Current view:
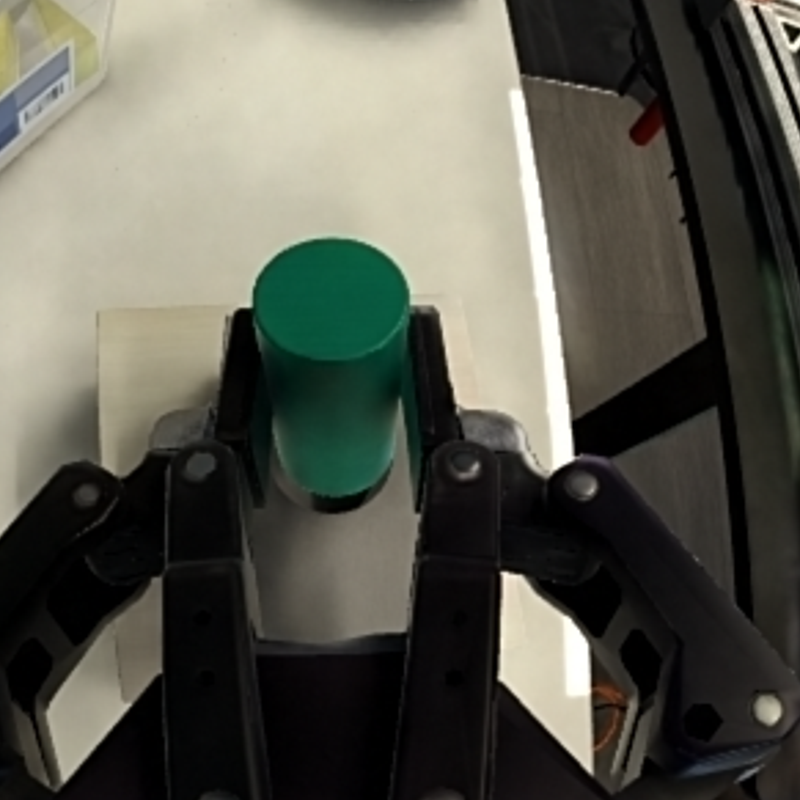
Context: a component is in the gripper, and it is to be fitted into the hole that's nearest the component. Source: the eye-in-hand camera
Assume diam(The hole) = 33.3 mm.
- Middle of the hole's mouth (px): (330, 450)
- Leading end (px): (335, 443)
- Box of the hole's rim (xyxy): [266, 390, 393, 514]
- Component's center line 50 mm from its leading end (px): (331, 329)
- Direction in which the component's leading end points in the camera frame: [-0.01, 0.65, 0.76]
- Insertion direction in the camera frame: [-0.20, 0.45, 0.87]
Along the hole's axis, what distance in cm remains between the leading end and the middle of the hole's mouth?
Unclear at this size: about 0.00 to 1.30 cm. A closer look would help.
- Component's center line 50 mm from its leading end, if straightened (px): (380, 385)
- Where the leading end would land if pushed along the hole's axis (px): (330, 450)
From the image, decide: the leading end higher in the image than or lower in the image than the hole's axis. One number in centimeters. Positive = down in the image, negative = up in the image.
0.00
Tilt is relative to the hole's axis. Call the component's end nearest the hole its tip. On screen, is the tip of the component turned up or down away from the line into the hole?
down
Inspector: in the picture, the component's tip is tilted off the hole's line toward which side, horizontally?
Right
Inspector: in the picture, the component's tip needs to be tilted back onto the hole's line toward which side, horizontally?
Left
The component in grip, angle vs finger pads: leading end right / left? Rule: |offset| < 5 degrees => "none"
none
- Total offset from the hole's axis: 0.01 cm
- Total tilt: 17 degrees
